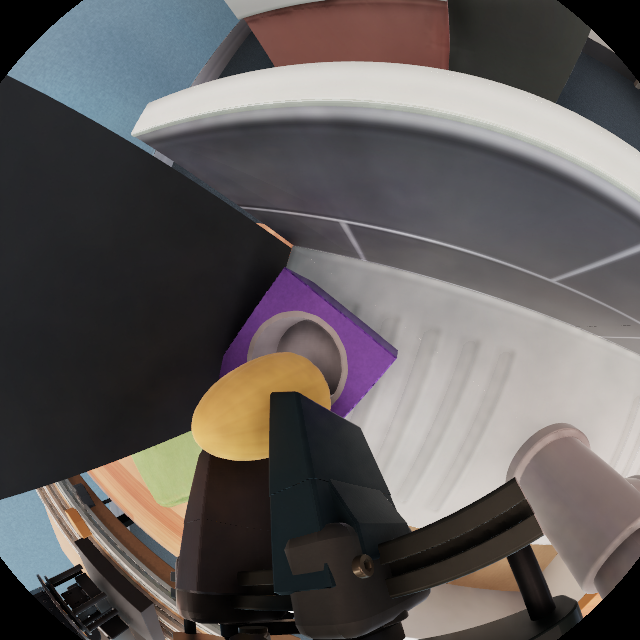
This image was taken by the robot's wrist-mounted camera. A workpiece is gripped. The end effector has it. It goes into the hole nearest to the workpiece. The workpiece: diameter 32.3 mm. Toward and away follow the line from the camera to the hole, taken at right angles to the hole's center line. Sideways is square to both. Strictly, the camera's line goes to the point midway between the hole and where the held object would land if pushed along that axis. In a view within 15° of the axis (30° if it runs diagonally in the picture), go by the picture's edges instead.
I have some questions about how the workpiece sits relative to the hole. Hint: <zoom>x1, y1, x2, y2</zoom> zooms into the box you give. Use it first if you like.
<zoom>100, 230, 390, 520</zoom>
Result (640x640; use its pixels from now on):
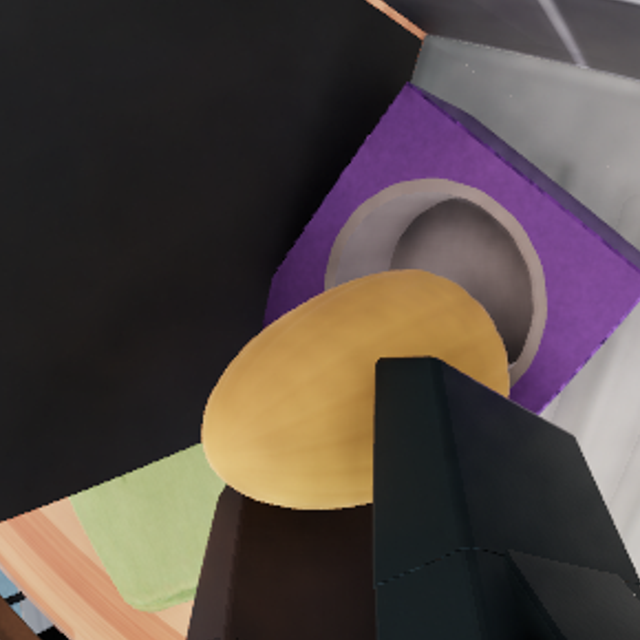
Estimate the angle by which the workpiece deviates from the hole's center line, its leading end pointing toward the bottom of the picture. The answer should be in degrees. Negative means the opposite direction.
3
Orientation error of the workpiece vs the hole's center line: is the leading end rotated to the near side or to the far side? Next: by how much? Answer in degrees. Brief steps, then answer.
If it were straight, the workpiece would be seen about 27° from end-on
It's seen about 31° from end-on
Its tail end leans 31 - 27 = 4° to the far side, so its leading end points to the near side
So: 4 degrees to the near side
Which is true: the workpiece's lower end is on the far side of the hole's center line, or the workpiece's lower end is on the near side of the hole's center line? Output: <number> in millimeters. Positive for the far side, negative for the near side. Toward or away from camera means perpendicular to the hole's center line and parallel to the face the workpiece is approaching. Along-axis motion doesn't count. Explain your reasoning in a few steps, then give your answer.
Leading end at (413, 370), hole at (427, 299)
Gap along the axis ≈ 4.8 mm
Pushed straight in, it lands at (424, 363)
Its miss has a component of 29.3 px to the far side
Scale that way ≈ 5.5 px/mm
Offset = 29.3 / 5.5 = 5.3 mm
So: 5.3
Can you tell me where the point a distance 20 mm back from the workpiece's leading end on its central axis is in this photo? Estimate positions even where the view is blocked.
(342, 400)
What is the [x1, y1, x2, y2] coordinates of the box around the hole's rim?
[335, 191, 533, 402]
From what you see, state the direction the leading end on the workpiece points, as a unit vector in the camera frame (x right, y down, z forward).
[0.36, 0.05, 0.93]
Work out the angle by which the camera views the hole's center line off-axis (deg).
23
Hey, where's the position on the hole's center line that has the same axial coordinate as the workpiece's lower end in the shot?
(415, 303)
